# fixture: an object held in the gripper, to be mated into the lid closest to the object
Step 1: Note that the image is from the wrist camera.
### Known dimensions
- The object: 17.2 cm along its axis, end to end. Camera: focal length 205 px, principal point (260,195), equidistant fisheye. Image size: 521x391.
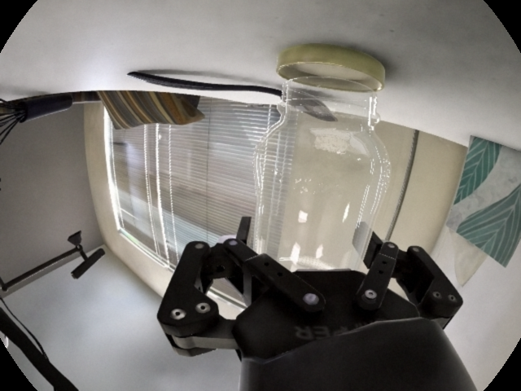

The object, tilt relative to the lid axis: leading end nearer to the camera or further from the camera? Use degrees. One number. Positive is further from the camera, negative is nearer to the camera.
3
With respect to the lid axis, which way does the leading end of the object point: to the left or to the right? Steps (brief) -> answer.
Leading end at (330,89)
50 mm back along its center line: (322,167)
If it were straight, that would be at (319,166)
The difference has a component of 3.3 px to the right
At about 1.55 px/mm, that's 3.3 / 1.55 = 2.1 mm
Its tail end leans asin(2.1 / 50) = 2° that way, so its leading end points to the left
Answer: left
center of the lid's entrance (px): (330,79)
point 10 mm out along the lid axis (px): (328,95)
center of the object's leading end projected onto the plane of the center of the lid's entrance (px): (330,80)
